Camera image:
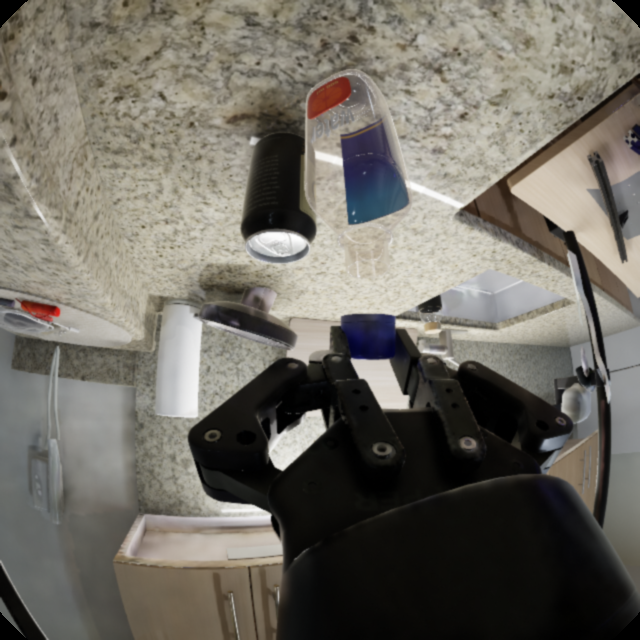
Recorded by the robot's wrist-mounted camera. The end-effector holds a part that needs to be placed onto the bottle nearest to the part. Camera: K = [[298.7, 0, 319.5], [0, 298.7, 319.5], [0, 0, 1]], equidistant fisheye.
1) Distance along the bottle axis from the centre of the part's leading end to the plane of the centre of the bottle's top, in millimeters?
25 mm
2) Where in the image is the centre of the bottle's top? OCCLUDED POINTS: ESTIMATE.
[368, 269]
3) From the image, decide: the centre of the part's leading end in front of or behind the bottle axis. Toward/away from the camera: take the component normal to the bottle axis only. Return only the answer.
Behind
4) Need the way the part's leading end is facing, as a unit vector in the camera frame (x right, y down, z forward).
[0.01, -1.00, 0.10]
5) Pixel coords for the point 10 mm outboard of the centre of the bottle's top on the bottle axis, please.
[369, 285]
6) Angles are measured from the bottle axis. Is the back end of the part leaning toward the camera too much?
No
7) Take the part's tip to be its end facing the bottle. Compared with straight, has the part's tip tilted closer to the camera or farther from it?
Closer to the camera.
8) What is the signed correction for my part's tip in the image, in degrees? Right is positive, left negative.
-4°
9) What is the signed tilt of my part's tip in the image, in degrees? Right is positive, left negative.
4°
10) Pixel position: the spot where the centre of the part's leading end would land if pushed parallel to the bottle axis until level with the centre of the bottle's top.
[365, 275]
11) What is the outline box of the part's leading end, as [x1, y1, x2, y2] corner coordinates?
[340, 313, 395, 319]
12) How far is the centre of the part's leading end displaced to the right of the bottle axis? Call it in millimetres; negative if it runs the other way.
-2
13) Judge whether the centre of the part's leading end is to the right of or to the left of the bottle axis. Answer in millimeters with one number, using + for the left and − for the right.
2
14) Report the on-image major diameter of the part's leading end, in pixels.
55 px
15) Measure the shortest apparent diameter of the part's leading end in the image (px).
6 px
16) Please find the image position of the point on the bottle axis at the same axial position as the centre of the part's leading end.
[371, 312]
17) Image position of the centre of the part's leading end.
[368, 316]
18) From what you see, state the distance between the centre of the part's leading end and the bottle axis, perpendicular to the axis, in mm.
8 mm
